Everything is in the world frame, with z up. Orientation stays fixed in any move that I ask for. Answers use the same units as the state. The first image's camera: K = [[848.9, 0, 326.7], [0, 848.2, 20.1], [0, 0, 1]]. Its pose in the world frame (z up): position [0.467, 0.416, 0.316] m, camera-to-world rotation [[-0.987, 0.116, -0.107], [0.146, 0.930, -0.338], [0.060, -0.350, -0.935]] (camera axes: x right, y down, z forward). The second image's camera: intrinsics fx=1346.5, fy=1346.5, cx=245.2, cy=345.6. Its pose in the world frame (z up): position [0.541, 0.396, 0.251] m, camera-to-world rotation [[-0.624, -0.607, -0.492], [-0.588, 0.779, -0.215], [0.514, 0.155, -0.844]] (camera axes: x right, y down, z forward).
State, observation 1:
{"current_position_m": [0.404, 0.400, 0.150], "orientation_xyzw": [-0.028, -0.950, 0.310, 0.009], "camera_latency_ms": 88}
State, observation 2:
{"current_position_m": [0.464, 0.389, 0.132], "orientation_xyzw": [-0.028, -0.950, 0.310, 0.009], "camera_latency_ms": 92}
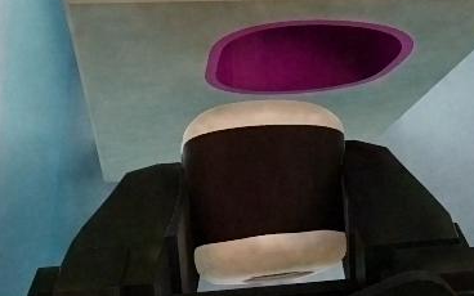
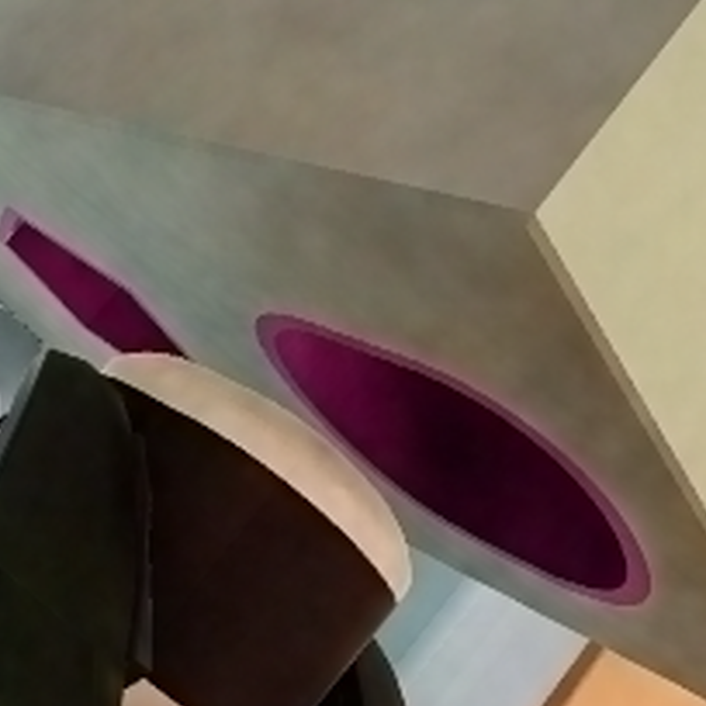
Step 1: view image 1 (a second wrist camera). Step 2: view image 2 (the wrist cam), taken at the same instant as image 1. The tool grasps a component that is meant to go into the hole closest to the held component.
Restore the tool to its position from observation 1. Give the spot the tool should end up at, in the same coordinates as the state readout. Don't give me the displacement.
[0.404, 0.400, 0.150]
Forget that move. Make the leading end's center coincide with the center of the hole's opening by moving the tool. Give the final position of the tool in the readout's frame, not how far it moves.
[0.453, 0.381, 0.142]
